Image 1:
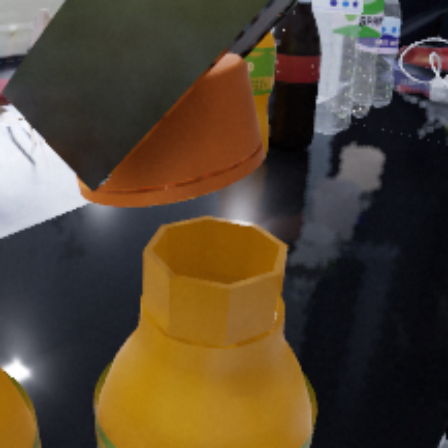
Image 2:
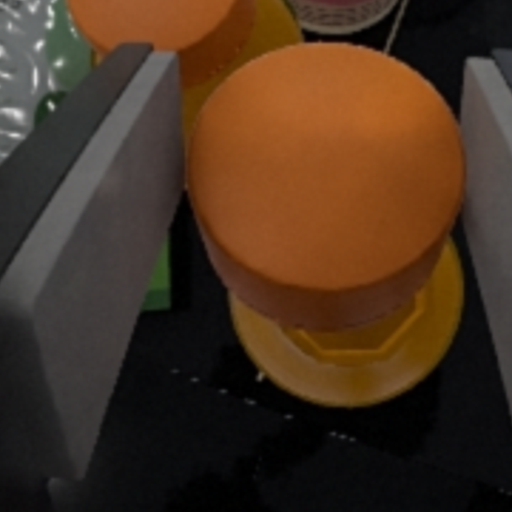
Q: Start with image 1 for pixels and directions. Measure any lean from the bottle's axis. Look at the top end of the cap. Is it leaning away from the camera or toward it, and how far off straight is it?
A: Away from the camera, 5 degrees

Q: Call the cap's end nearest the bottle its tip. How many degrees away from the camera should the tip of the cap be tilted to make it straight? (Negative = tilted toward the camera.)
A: 5°

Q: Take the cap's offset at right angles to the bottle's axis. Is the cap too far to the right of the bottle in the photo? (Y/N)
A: N

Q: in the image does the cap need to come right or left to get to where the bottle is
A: right

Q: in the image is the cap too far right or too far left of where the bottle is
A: too far left

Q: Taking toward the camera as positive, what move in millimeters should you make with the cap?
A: -2 mm

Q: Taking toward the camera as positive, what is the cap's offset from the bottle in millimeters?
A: 2 mm

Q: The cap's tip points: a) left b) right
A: b

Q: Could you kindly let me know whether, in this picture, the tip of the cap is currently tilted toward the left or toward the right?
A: The tip is tilted toward the right.
